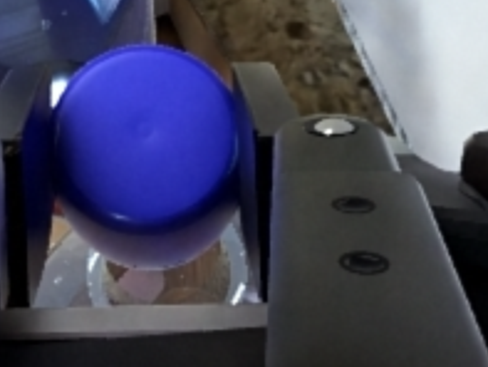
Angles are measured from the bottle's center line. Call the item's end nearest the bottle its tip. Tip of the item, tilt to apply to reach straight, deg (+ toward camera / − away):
4°
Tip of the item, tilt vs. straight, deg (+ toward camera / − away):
-4°
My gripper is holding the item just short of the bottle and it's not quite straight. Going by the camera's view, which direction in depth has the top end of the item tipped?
Toward the camera
